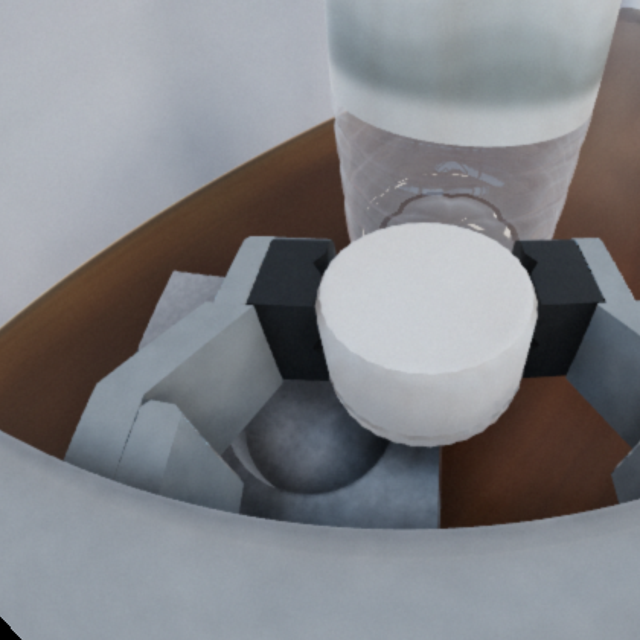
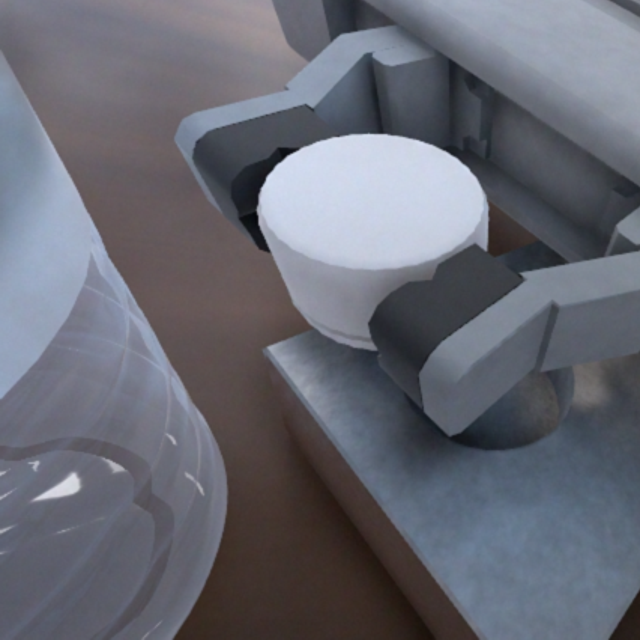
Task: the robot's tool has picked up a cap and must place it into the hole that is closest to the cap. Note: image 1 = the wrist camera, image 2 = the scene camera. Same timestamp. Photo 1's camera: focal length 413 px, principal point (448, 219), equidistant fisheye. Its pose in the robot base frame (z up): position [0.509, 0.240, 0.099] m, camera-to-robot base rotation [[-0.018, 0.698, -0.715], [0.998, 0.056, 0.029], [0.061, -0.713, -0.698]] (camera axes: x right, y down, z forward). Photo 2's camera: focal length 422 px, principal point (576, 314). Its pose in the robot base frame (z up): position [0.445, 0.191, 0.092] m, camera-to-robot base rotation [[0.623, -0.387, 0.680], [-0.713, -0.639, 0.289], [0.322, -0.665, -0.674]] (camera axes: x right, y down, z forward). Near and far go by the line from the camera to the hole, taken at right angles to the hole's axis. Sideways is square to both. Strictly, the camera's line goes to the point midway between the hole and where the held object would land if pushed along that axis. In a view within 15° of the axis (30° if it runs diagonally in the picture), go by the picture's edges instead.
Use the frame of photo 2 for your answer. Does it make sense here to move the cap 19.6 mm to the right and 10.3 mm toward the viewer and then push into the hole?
Not yet. Swing the cap's top 6° to the right and 7° away from the viewer, pivoting on its leading end. Then make that move, and guide it straight in.
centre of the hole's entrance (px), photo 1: (306, 407)
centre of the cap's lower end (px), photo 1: (425, 362)
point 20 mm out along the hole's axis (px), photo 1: (275, 359)
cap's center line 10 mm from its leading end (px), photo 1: (426, 323)
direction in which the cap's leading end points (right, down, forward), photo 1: [-0.05, 0.82, 0.57]
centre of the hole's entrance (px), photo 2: (493, 368)
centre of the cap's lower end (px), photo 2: (395, 275)
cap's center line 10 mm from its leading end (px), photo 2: (387, 234)
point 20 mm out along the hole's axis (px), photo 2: (517, 293)
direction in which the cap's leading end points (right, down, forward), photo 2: [-0.22, 0.58, 0.78]
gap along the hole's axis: 9.3 mm
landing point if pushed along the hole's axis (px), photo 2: (393, 311)
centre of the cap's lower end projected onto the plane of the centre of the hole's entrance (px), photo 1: (424, 384)
